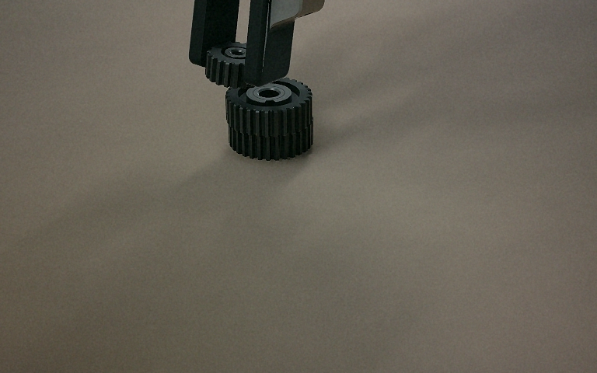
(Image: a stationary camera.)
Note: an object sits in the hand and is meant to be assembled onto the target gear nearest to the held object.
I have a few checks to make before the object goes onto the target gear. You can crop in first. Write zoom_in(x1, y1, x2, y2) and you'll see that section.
zoom_in(120, 0, 390, 270)
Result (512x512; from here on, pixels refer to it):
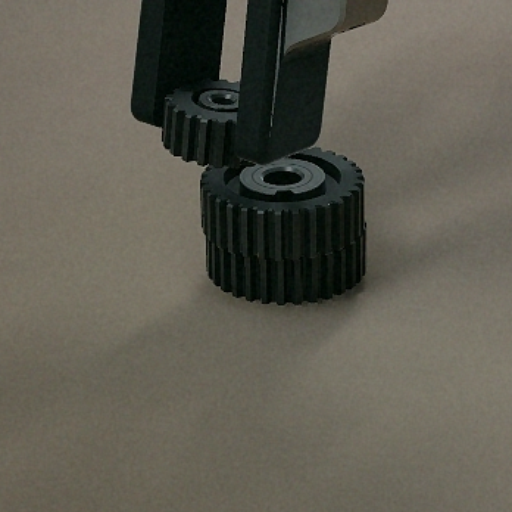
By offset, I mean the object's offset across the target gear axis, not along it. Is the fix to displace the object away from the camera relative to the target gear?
Yes
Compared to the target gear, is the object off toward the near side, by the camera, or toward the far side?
Toward the near side, 7.6 mm.
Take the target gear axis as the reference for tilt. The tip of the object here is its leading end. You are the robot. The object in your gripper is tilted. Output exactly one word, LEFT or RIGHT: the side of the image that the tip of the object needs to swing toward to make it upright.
RIGHT
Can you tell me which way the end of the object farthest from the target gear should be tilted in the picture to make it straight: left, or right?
Left
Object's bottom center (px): (218,145)
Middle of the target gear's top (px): (282,175)
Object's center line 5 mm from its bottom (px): (221,121)
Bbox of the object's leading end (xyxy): [161, 122, 276, 169]
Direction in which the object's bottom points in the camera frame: [-0.10, 0.88, 0.46]
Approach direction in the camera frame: [0.00, 0.88, 0.48]
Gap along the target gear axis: 10.1 mm
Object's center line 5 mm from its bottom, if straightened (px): (218,122)
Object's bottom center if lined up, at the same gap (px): (281,128)
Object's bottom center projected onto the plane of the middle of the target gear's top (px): (220,193)
